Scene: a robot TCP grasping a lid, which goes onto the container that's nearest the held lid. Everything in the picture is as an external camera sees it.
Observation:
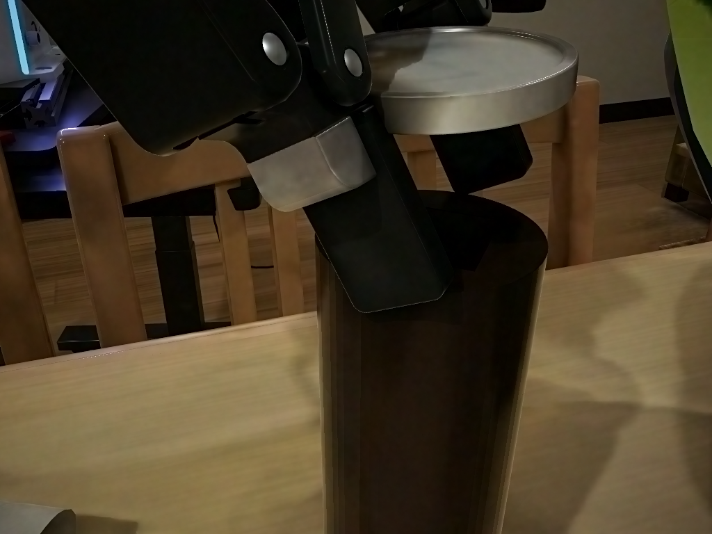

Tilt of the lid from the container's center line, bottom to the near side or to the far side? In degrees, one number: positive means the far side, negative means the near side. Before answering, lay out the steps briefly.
If it were straight, the lid would be seen about 77° from end-on
It's seen about 74° from end-on
Its upper end leans 77 - 74 = 3° to the near side, so its bottom points to the far side
=> 3
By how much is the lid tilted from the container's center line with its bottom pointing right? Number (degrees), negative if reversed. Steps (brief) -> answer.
Bottom at [435, 88]
10 mm back along its center line: [434, 39]
If it were straight, that would be at [438, 39]
The difference has a component of 3.5 px left
At about 4.96 px/mm, that's 3.5 / 4.96 = 0.7 mm
Its upper end leans asin(0.7 / 10) = 4° that way, so its bottom points right
=> 4
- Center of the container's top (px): [429, 232]
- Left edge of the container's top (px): [315, 226]
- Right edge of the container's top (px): [548, 239]
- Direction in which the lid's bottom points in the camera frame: [0.07, 0.85, 0.52]
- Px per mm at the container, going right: 4.3
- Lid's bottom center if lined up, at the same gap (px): [439, 88]
